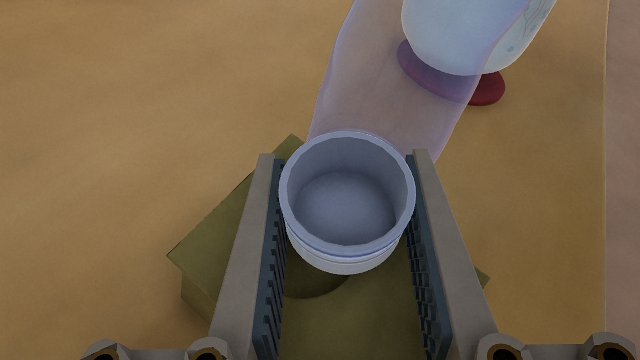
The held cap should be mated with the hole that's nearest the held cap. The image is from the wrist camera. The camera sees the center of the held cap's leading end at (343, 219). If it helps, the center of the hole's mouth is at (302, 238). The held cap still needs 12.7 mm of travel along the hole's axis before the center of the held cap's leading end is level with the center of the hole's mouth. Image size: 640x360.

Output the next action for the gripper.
Shift the held cap 12.0 mm left and 1.7 mm toward the camera. Then push it straight in.
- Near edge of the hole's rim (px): (299, 299)
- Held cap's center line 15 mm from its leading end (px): (345, 197)
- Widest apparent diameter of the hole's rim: 119 px
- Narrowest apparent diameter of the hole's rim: 113 px
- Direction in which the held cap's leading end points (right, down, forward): [0.00, 0.46, 0.89]
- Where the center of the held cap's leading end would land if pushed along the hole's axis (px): (341, 234)
